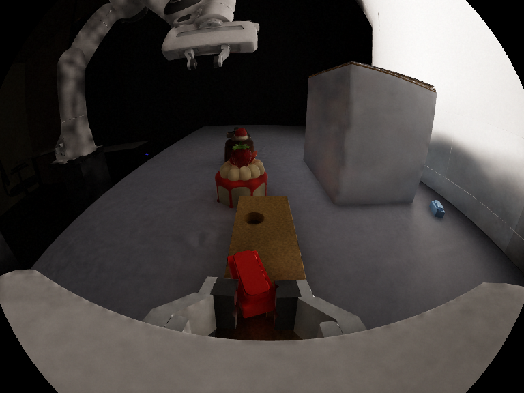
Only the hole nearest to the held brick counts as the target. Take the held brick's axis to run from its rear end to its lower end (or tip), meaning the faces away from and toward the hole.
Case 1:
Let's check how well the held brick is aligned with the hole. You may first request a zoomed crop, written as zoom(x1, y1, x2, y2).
zoom(200, 240, 330, 370)
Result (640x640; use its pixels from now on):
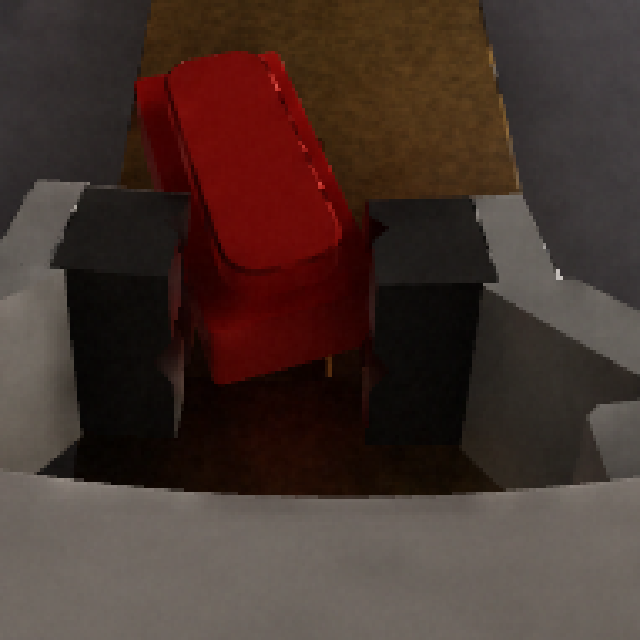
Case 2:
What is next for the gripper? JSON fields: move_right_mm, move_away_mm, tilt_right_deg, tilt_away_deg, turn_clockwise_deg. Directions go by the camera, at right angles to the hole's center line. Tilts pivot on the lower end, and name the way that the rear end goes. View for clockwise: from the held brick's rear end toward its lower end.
{"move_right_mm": -0.3, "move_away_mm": 3.9, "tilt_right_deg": 0, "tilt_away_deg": 1, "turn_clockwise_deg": 19}
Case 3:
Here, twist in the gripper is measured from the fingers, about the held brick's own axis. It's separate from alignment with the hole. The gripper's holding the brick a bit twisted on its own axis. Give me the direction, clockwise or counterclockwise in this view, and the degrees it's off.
Counterclockwise, 20°
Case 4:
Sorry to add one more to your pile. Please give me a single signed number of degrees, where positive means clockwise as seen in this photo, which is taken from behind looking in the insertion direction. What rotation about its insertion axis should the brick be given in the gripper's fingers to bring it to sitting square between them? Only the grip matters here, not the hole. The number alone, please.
20
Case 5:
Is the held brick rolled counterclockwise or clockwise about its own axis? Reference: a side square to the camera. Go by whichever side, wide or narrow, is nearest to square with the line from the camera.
Counterclockwise
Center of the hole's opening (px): [247, 249]
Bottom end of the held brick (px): [250, 236]
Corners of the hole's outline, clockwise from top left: [181, 136], [324, 139], [330, 380], [154, 376]
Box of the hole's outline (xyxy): [154, 136, 330, 380]
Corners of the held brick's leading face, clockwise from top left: [140, 140], [278, 110], [381, 340], [215, 387]
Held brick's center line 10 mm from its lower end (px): [247, 177]
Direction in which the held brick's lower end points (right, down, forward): [-0.01, 0.88, 0.48]
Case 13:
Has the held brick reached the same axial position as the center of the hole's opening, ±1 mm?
No
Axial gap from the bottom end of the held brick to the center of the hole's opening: 8 mm
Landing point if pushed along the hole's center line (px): [252, 278]
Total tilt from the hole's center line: 1°
